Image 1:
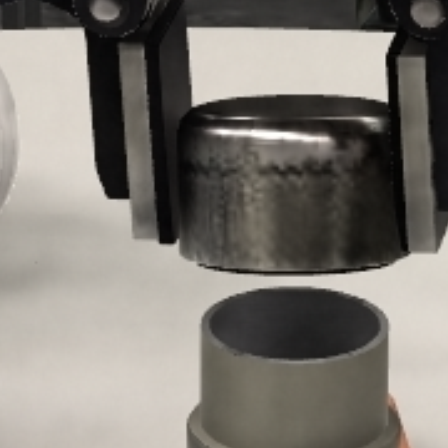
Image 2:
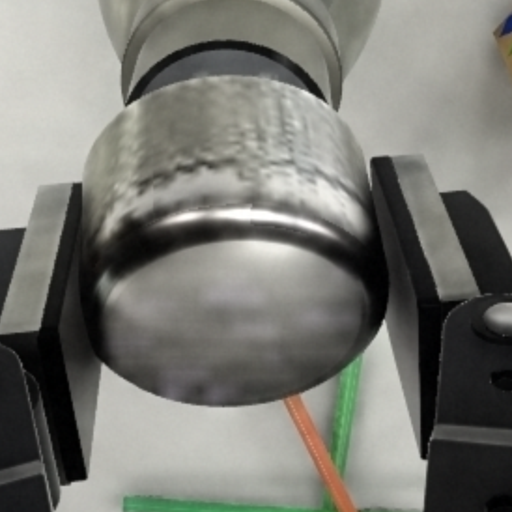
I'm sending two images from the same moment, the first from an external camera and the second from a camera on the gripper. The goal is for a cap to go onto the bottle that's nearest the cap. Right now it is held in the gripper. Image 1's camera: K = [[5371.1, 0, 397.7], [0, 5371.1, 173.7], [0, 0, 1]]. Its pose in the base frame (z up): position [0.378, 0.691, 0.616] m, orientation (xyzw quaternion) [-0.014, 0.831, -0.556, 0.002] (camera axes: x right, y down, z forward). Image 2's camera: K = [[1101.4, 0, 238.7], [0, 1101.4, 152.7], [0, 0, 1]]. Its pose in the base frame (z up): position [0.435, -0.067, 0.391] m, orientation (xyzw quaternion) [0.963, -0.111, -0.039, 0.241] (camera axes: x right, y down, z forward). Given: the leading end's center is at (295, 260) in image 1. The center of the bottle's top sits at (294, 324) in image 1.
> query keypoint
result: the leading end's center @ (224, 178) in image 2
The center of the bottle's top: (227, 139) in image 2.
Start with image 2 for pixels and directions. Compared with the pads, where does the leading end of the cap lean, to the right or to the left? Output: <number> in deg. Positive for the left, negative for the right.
0

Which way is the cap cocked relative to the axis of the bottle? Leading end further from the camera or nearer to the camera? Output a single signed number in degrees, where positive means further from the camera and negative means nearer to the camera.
-14

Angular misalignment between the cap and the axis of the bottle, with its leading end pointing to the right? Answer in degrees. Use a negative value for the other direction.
-6
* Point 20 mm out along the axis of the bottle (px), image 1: (295, 215)
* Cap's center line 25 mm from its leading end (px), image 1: (294, 113)
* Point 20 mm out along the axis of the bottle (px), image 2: (222, 208)
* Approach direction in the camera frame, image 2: [0.02, -0.47, 0.88]
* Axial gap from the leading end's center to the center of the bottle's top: 11.7 mm
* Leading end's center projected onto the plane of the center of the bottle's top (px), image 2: (226, 139)
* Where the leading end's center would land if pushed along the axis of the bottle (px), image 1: (295, 324)

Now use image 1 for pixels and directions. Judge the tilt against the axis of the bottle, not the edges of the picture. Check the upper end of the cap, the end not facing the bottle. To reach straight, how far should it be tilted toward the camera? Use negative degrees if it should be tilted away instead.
15°

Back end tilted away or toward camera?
away
